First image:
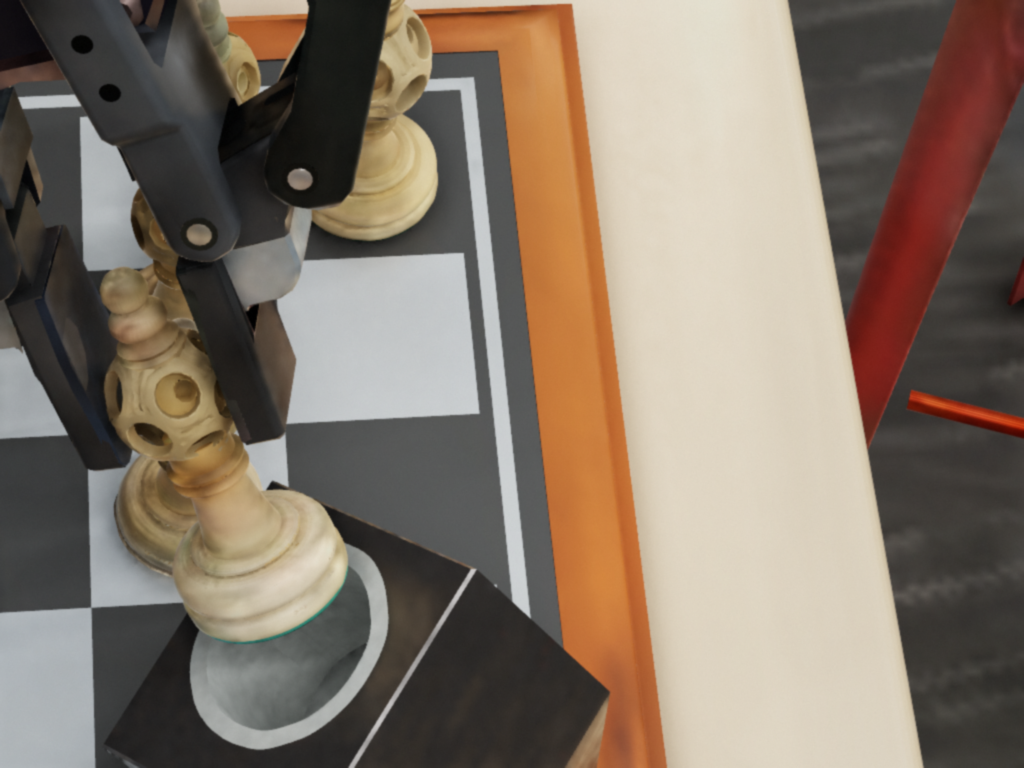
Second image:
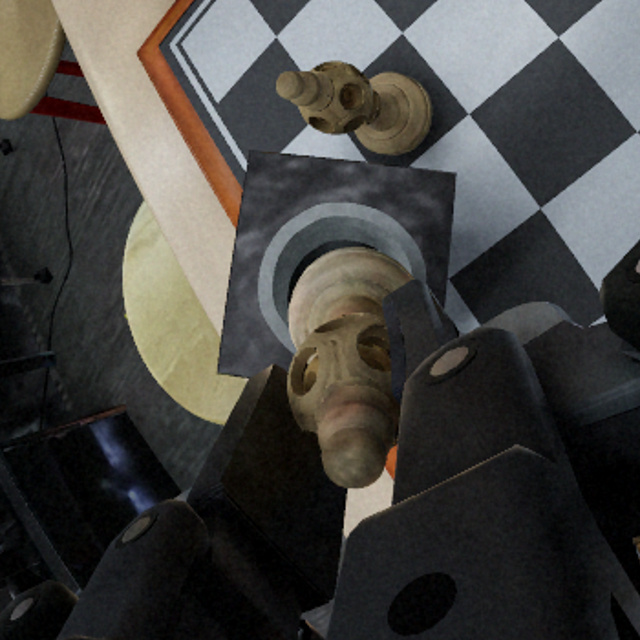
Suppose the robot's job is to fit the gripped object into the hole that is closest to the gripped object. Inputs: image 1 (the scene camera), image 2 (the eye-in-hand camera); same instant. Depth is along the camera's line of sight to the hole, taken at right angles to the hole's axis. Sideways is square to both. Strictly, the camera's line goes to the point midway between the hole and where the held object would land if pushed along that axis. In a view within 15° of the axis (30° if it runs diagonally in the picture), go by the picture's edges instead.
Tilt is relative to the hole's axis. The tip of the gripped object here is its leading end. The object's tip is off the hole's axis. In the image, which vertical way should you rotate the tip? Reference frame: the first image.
Up
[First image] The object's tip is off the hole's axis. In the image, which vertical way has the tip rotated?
Down
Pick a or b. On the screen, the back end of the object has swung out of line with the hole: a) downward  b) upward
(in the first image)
b
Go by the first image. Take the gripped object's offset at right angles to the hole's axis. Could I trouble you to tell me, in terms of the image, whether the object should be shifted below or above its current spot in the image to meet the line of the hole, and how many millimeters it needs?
Below, 5.1 mm
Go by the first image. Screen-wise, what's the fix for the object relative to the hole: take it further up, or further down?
Take it further down on the screen.
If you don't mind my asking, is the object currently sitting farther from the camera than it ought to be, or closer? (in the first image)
farther
